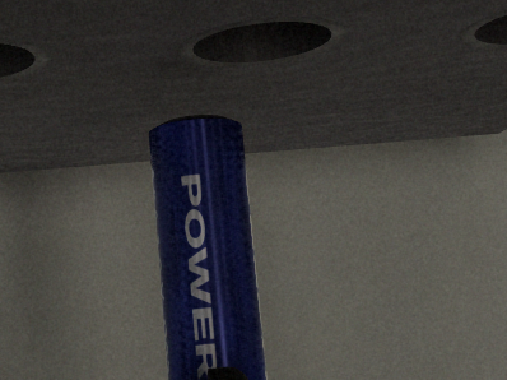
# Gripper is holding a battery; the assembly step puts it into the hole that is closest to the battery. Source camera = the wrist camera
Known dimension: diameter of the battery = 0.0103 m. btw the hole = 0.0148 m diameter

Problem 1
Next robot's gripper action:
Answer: Shift the battery 8.2 mm right and 6.8 mm towards the camera. Then slide it straight in.
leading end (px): [194, 122]
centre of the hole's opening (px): [262, 43]
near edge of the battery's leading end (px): [192, 112]
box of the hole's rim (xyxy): [192, 21, 331, 62]
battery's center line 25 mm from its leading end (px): [215, 355]
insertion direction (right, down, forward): [-0.10, -0.96, 0.26]
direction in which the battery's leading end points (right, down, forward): [-0.09, -0.96, 0.27]
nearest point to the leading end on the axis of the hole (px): [269, 100]
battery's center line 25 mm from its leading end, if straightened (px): [218, 355]
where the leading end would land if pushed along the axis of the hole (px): [189, 67]
